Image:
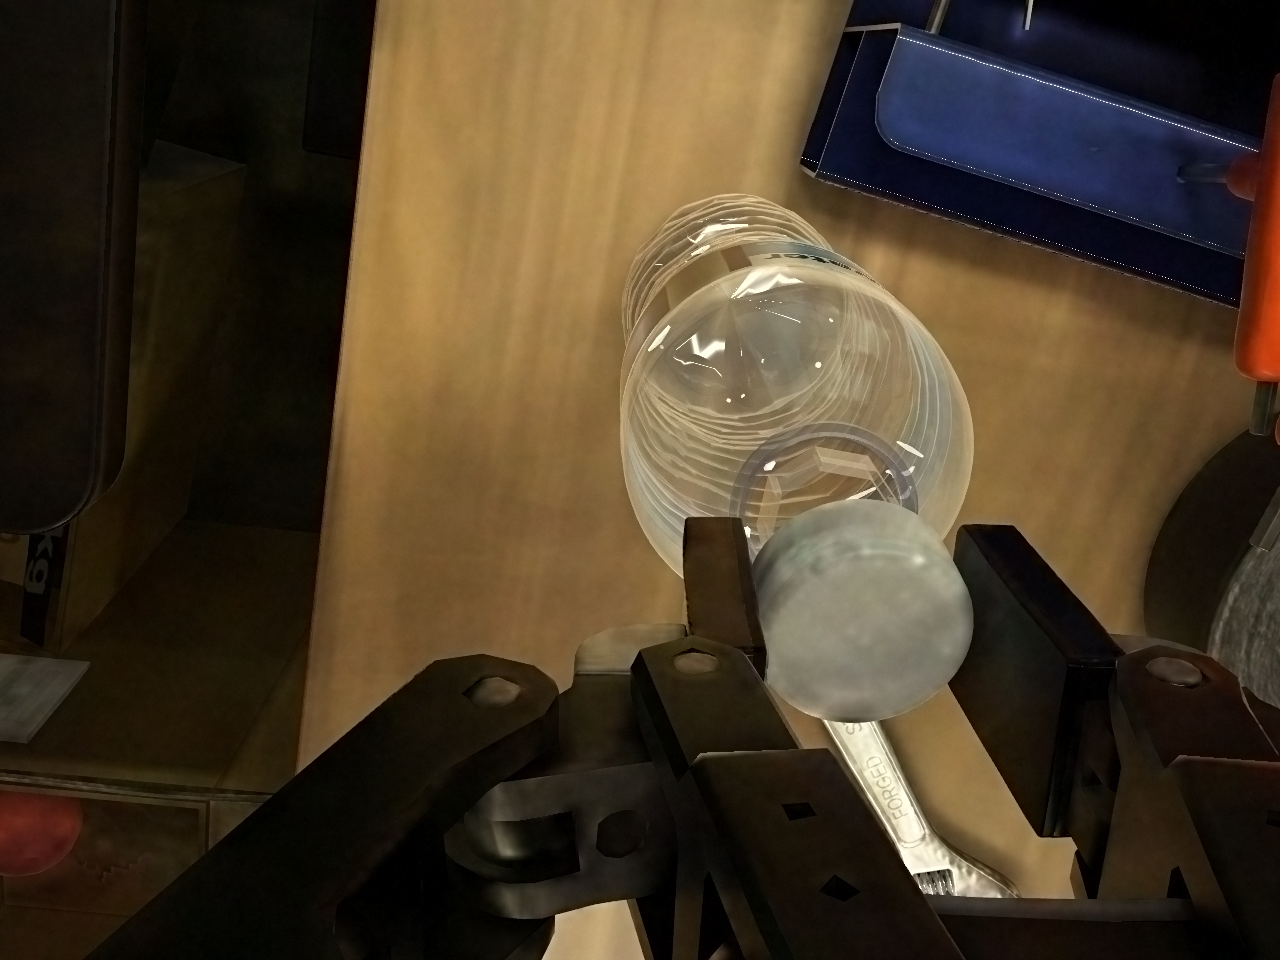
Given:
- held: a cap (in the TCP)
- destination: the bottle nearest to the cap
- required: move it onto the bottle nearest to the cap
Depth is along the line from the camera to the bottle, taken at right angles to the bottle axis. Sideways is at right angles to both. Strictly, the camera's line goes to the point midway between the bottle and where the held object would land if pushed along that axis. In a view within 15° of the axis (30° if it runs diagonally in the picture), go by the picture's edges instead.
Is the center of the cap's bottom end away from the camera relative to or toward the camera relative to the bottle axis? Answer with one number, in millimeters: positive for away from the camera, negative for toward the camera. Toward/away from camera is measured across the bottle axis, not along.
-4.7
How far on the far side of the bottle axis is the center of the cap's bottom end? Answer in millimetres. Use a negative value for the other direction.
-4.7
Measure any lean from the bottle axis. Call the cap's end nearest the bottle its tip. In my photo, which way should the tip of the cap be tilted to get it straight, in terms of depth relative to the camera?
Away from the camera
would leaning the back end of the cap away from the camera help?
no
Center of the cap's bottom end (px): [848, 590]
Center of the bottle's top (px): [832, 530]
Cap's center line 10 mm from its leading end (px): [862, 638]
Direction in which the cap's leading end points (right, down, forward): [-0.03, -0.49, 0.87]
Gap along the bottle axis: 31.8 mm
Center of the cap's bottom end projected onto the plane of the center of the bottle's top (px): [817, 505]
